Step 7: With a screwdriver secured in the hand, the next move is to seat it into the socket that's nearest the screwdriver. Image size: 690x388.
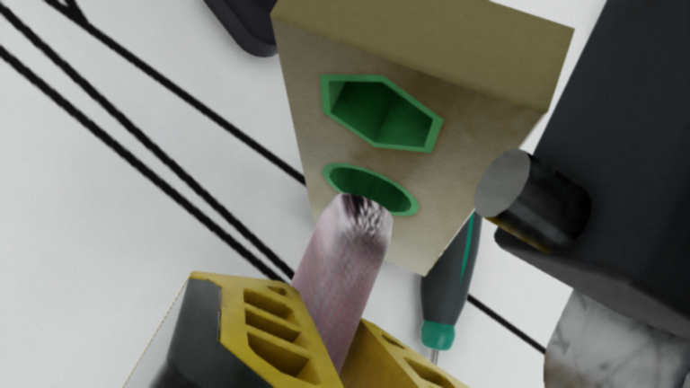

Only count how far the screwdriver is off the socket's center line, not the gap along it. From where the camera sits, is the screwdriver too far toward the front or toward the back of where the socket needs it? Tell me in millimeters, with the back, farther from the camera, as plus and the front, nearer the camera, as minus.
-5 mm
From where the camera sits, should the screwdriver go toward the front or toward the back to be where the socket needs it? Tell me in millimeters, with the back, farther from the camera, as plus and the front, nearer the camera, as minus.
+5 mm
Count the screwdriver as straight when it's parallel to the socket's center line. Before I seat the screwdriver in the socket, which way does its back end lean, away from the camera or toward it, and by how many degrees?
Away from the camera, by 1.5 degrees.
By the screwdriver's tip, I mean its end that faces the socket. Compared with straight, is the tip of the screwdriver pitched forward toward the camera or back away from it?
The tip is pitched forward toward the camera.
